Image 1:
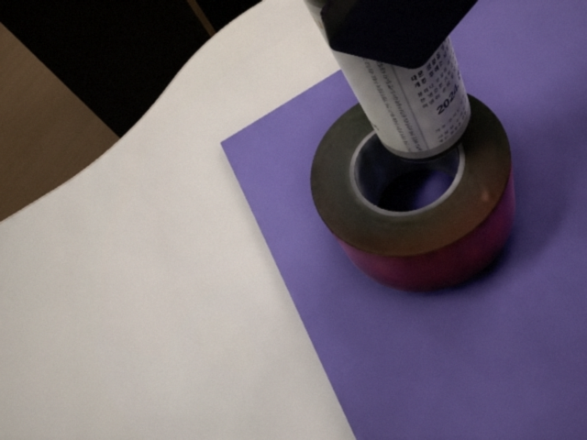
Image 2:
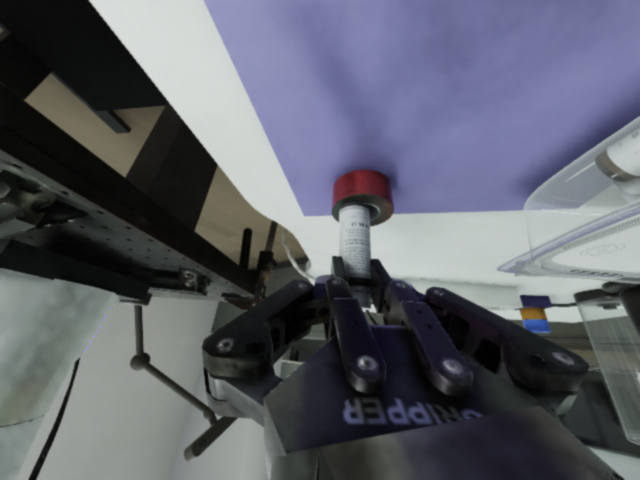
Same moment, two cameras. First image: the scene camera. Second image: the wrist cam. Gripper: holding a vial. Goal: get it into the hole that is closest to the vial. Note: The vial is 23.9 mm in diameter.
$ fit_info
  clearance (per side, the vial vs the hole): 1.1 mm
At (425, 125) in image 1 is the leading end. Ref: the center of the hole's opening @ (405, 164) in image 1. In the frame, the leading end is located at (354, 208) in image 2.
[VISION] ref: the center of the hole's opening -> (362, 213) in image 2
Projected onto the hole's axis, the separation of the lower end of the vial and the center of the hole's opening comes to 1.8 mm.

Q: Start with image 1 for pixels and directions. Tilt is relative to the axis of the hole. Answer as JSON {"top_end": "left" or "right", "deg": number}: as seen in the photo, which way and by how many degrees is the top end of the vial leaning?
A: {"top_end": "left", "deg": 3}
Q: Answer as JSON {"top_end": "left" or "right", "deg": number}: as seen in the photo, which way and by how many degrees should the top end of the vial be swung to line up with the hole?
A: {"top_end": "right", "deg": 3}
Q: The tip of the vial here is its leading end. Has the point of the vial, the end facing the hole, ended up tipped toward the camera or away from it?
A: Away from it
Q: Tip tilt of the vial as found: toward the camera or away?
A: As found, the tip is tilted 2° away from the camera.
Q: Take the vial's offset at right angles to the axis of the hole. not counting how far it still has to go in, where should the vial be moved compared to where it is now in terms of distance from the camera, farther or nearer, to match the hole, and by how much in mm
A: nearer, 8.3 mm
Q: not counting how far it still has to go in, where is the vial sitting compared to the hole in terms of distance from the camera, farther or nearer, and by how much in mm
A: farther, 8.3 mm
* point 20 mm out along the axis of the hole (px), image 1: (387, 120)
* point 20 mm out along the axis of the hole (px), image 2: (362, 234)
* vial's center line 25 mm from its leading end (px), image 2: (354, 237)
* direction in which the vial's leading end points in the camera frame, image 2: [0.05, -0.93, 0.37]
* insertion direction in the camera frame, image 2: [0.08, -0.90, 0.42]
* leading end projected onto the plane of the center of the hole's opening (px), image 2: (354, 206)
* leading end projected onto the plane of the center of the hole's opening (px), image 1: (426, 128)
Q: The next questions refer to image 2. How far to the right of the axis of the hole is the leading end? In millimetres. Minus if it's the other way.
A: -6.6
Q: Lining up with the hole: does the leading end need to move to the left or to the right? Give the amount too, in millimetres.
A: 6.6 mm right
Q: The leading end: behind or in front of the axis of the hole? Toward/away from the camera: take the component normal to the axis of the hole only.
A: in front
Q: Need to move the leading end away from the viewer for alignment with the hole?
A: yes
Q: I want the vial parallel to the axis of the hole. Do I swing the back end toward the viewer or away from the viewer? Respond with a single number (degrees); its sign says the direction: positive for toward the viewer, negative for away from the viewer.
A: 3
